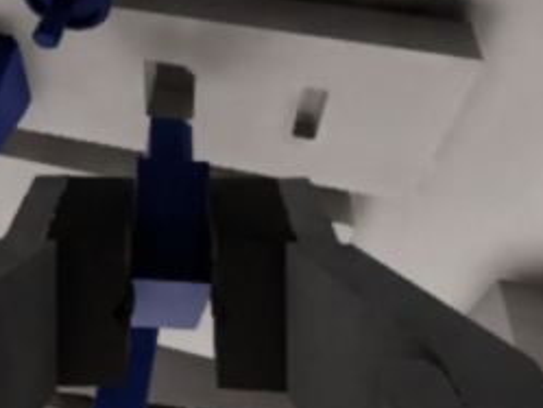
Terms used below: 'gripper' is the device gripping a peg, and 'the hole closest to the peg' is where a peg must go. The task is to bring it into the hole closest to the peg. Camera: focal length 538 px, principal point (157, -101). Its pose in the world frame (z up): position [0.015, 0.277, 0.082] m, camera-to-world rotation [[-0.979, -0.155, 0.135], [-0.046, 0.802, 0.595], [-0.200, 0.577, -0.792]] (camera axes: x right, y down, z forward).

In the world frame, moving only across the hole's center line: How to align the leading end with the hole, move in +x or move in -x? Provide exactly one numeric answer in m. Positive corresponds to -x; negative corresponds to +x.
-0.0019
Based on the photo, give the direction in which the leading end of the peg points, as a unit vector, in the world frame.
[0.18, -0.01, -0.98]
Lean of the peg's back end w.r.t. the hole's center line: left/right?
Right
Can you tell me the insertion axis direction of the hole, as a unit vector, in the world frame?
[0.00, 0.00, -1.00]
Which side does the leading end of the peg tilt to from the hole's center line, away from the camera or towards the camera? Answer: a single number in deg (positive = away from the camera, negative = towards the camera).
0
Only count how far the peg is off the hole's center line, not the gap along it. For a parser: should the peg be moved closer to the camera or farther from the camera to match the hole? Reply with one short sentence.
It should be moved farther from the camera.
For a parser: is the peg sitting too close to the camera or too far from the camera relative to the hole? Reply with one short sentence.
It is too close to the camera.
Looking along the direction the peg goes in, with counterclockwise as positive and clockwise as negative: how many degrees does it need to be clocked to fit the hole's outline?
6°
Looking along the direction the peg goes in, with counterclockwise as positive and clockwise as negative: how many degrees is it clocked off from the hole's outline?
-6°
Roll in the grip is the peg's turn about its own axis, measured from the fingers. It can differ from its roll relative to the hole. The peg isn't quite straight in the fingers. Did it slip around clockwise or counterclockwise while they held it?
It slipped around clockwise, 7 degrees.
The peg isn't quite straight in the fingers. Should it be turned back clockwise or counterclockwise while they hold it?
It should be turned back counterclockwise, 7 degrees.
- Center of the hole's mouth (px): (169, 93)
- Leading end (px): (167, 142)
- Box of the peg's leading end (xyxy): [144, 117, 191, 164]
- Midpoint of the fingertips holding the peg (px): (172, 217)
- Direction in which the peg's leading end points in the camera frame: [0.02, -0.60, 0.80]
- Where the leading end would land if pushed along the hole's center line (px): (179, 83)
